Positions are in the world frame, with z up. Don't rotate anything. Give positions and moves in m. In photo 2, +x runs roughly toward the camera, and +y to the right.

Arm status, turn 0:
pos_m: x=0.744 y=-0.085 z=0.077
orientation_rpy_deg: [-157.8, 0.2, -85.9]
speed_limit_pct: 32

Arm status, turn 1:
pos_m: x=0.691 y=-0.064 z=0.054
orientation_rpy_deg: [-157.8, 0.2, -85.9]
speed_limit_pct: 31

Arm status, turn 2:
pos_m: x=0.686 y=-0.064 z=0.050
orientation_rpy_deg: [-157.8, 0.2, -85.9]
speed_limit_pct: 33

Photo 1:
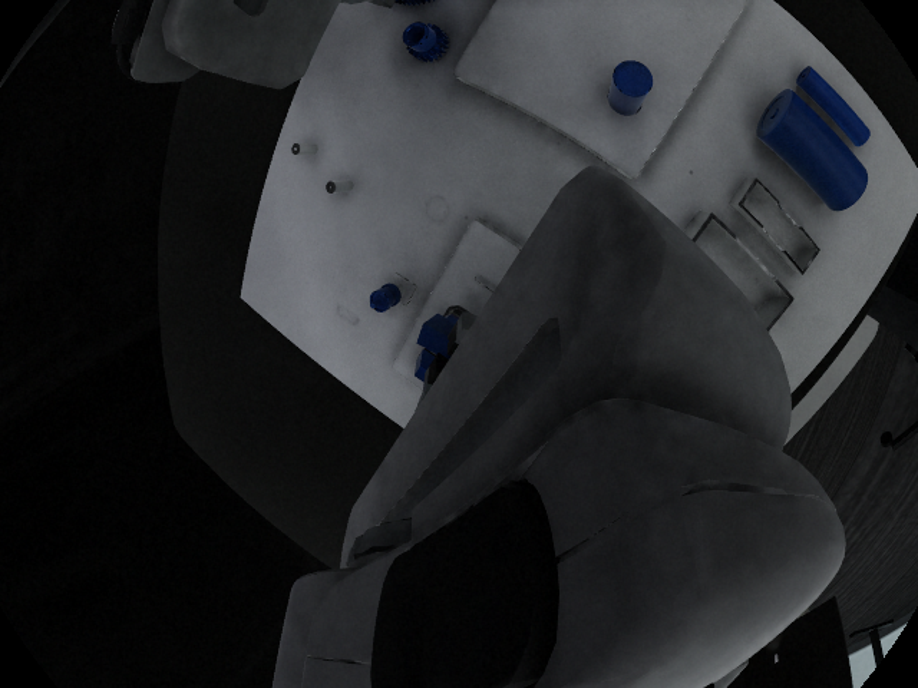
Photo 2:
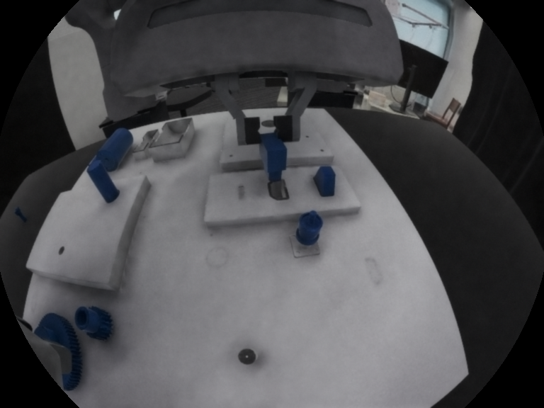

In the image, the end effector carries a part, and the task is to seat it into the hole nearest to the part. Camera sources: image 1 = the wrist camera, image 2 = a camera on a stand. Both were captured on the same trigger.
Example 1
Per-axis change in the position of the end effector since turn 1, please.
x=-0.005 y=0.000 z=-0.004
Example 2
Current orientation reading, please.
[-157.8, 0.2, -85.9]
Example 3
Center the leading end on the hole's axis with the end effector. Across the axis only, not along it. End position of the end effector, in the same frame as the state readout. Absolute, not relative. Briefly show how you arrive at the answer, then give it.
Now at x=0.686 y=-0.064 z=0.050
Move by x=0.000 y=0.005 z=0.000
x: 0.686 + 0.000 = 0.686
y: -0.064 + 0.005 = -0.059
z: 0.050 + 0.000 = 0.050
Answer: x=0.686 y=-0.059 z=0.050
